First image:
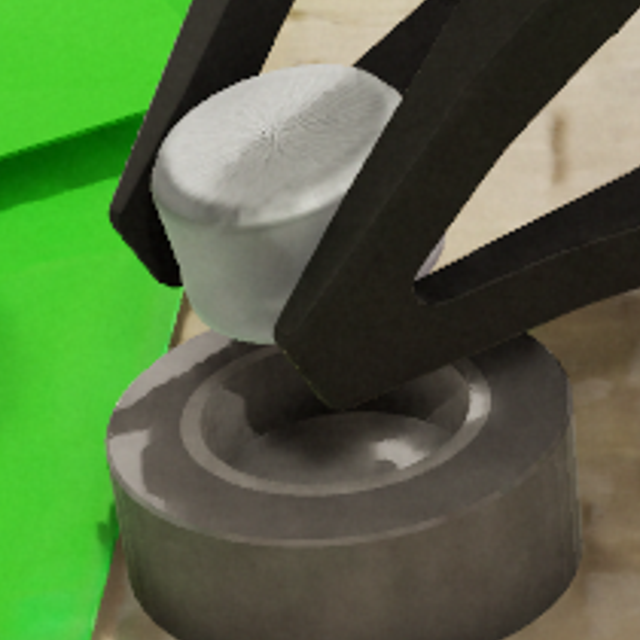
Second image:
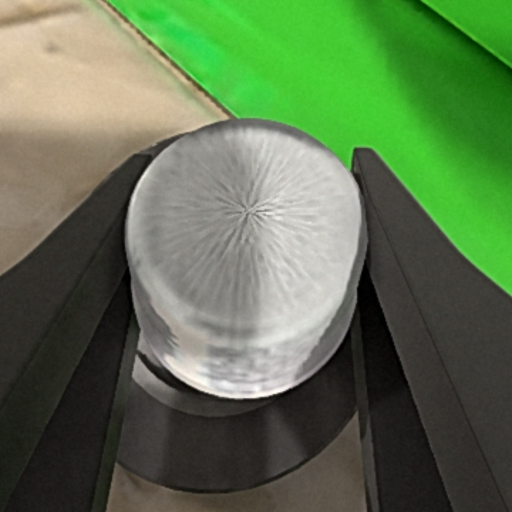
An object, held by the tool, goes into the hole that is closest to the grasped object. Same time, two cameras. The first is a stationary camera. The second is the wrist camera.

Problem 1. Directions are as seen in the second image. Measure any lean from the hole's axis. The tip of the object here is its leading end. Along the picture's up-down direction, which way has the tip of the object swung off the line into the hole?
Downward
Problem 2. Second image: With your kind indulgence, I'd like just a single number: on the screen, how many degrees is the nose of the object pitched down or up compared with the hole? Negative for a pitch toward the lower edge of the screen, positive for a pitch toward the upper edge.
-12°
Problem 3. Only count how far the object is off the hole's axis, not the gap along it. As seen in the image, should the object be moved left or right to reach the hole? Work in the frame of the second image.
Left
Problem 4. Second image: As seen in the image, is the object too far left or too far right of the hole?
Too far right
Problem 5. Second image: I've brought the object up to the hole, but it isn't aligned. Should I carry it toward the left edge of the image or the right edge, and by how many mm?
The left edge, 3.9 mm
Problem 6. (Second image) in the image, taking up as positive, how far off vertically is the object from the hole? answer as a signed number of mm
-2.7 mm
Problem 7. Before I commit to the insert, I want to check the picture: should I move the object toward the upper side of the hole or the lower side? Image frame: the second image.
Move it toward the upper side in the picture.
